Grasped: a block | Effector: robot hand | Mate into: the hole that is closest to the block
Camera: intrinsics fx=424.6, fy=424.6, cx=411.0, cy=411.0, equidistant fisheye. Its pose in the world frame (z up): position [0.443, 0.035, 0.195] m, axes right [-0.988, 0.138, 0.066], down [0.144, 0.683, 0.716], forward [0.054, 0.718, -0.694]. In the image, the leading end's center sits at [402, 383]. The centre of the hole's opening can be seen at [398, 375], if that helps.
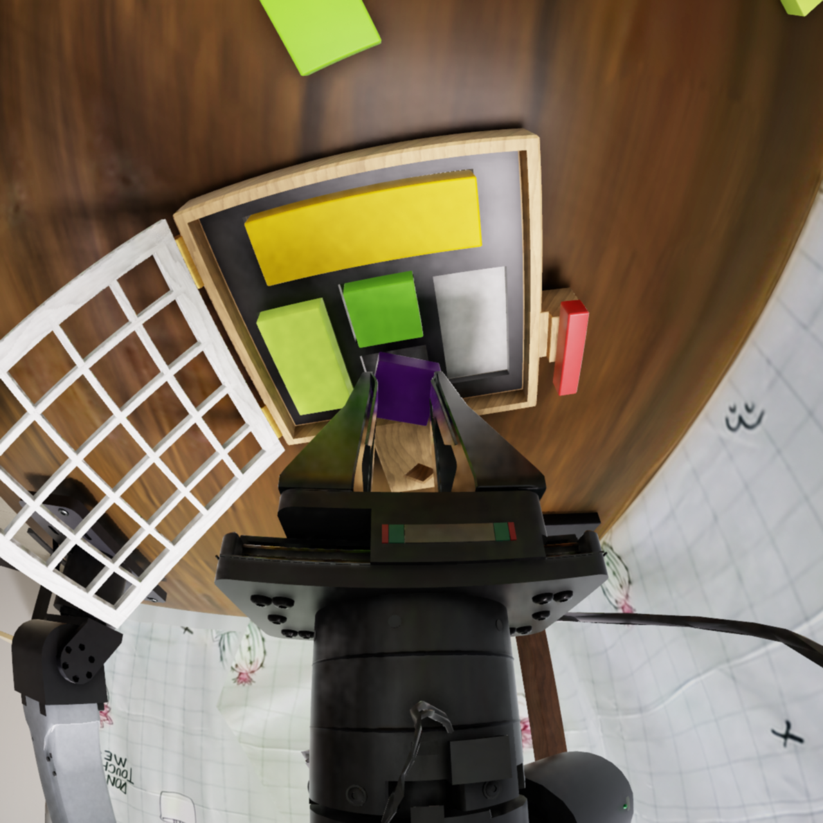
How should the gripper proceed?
Swing the block's rear end 15° away from the viewer, pivoting on its leading end. Twist it 23° anticlockwise, as seen from its rear end. Move the block 2 mm to the left. Then guide it straight in.
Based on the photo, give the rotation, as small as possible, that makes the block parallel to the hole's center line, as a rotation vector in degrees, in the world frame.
[-15, 1, 0]
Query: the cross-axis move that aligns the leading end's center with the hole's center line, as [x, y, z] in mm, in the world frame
[1.6, -0.5, 0.0]
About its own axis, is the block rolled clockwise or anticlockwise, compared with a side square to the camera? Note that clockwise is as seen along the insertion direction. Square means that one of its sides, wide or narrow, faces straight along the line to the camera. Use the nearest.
Clockwise
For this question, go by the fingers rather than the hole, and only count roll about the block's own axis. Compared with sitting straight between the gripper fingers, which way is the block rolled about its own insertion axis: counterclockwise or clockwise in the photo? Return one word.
clockwise
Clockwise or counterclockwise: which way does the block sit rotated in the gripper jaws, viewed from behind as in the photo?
Clockwise
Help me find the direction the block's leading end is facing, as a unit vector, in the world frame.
[0.02, 0.27, -0.96]
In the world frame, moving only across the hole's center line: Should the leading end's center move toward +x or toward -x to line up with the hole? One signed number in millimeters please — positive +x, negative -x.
2
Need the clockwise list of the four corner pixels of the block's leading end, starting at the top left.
[379, 350], [439, 362], [424, 414], [368, 404]
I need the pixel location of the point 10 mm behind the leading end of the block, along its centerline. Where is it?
[403, 394]
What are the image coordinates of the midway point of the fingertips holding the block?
[404, 386]
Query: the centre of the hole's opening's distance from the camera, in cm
19.6 cm
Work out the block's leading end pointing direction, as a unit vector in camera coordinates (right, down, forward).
[-0.04, -0.51, 0.86]
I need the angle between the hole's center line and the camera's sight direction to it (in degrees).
41°
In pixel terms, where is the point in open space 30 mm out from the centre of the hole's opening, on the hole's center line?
[401, 422]
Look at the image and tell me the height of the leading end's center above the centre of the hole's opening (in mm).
6 mm
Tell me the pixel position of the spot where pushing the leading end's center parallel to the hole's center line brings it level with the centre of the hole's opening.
[402, 375]
